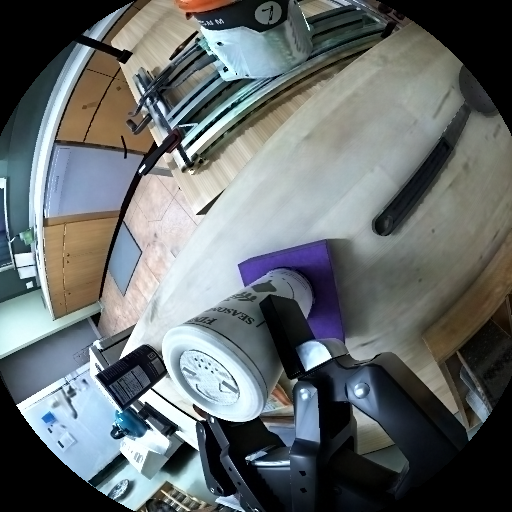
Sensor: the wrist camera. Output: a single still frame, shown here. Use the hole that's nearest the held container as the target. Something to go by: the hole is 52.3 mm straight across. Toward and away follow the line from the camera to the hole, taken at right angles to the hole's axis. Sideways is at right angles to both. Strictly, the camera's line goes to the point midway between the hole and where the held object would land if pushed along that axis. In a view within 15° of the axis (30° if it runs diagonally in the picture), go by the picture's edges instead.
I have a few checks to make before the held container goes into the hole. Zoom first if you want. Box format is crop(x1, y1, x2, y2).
crop(150, 200, 360, 410)
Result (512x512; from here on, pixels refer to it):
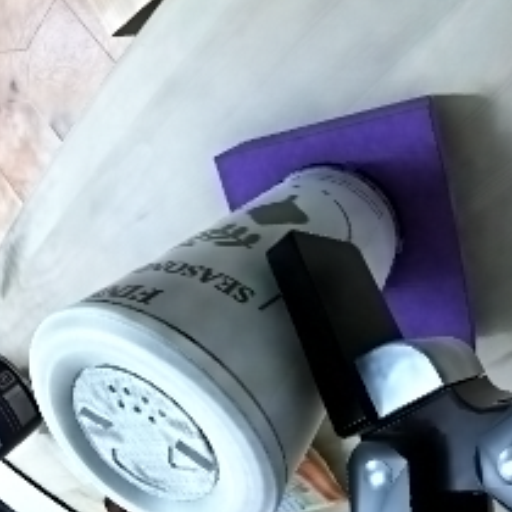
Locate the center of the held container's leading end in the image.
(327,236)
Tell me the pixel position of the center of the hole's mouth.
(331,231)
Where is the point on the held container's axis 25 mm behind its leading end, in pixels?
(304,263)
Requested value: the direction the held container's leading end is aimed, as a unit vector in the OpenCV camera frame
[0.40, -0.13, 0.90]
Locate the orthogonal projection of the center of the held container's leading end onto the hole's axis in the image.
(327,238)
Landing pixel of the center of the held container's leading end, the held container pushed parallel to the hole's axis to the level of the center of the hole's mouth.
(331,229)
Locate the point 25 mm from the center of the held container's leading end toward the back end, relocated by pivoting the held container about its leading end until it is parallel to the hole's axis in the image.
(308,268)
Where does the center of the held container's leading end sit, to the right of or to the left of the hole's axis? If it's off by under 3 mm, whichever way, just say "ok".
ok
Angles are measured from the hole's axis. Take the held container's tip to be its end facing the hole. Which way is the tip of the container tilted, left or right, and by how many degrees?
Right, 4 degrees
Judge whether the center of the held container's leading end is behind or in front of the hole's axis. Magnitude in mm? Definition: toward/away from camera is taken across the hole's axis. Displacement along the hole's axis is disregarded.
0.7 mm in front
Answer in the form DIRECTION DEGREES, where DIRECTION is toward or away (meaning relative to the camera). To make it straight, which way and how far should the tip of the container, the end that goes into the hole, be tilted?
toward 2
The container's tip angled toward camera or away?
away
